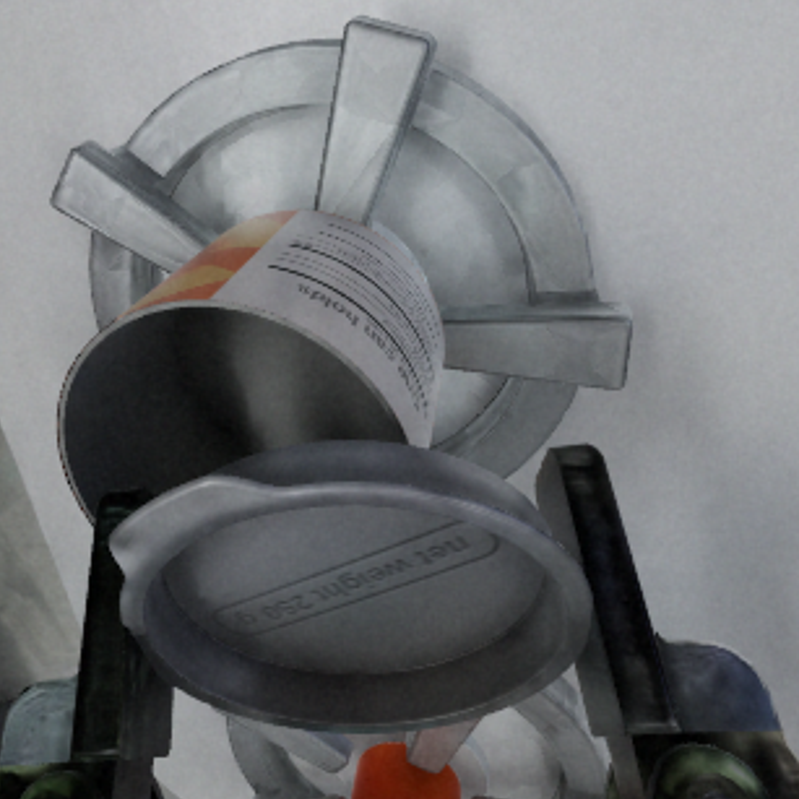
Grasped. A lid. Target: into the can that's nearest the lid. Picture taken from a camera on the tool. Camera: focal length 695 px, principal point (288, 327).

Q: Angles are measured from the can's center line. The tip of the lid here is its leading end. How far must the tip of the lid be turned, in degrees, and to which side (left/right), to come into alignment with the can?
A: 16 degrees, right
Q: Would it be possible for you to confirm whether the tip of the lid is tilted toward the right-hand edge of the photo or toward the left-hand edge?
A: It is tilted toward the left-hand edge.
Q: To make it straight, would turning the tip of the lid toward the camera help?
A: No
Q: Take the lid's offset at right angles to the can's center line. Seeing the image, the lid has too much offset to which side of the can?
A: The right
